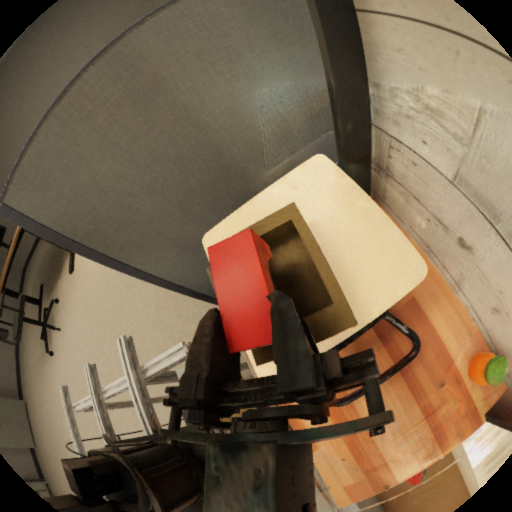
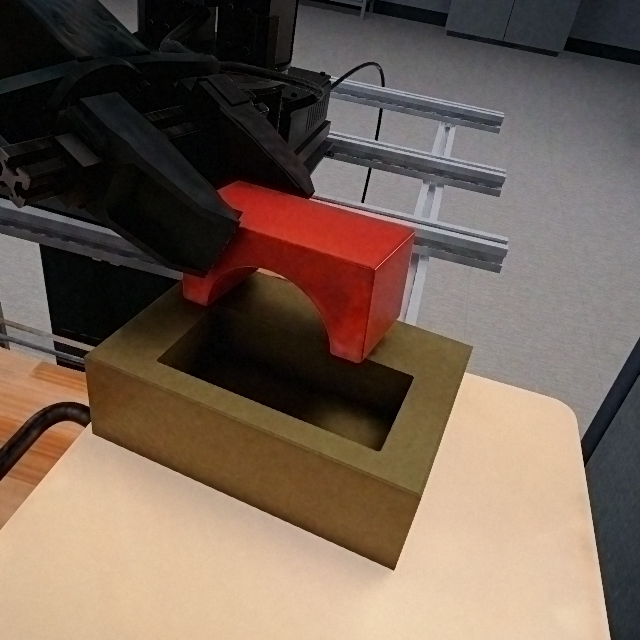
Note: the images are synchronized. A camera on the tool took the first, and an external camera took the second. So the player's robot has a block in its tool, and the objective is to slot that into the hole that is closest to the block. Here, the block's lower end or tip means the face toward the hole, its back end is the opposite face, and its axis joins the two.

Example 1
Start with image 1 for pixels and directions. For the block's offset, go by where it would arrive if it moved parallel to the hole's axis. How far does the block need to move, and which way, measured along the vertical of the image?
16.7 mm toward the top

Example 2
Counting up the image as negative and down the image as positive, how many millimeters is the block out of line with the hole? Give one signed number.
+16.7 mm

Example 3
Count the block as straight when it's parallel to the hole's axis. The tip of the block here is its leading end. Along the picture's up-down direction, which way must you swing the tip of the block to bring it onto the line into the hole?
Downward

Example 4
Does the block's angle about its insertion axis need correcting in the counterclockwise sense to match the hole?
Yes.

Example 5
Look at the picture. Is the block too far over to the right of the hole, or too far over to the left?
left

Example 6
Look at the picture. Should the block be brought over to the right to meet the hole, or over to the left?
right
